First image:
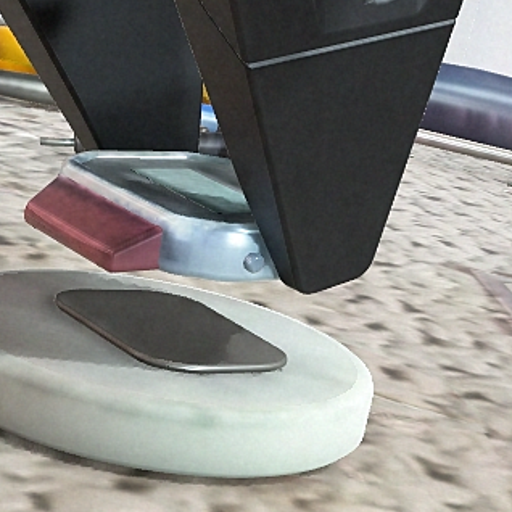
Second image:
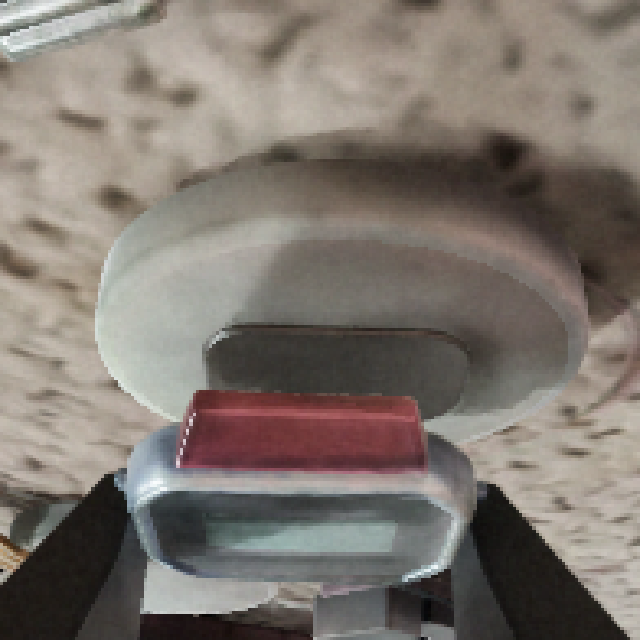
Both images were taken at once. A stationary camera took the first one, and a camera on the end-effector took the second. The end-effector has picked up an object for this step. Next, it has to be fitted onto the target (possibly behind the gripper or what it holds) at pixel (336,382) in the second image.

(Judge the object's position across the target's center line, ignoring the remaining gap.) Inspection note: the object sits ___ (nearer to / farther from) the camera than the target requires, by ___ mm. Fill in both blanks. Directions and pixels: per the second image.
Nearer to, 0.7 mm

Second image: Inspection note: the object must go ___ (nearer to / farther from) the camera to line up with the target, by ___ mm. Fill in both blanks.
Farther from, 0.7 mm

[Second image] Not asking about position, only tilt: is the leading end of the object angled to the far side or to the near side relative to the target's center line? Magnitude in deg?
far side, 4 degrees

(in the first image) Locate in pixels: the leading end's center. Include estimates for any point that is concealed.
(200, 242)

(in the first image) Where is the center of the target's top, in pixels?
(171, 325)

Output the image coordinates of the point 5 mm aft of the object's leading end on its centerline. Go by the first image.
(205, 204)

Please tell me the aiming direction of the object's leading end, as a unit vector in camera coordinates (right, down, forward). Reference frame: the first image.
[-0.19, 0.93, 0.33]

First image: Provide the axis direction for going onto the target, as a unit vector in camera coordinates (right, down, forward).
[-0.25, 0.93, 0.27]

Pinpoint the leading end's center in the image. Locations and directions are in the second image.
(301, 478)

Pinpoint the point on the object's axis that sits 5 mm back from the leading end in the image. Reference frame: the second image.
(300, 521)

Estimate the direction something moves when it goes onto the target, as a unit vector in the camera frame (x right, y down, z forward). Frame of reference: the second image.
[0.01, -0.77, 0.64]

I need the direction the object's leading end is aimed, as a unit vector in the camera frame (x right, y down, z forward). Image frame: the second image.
[0.00, -0.72, 0.69]

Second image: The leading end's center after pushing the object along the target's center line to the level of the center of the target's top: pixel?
(304, 378)

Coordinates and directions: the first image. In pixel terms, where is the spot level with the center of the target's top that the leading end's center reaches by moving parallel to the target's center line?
(182, 334)

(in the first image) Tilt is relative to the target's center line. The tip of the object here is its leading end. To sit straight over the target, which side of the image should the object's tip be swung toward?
Left

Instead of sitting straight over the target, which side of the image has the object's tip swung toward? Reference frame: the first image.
Right
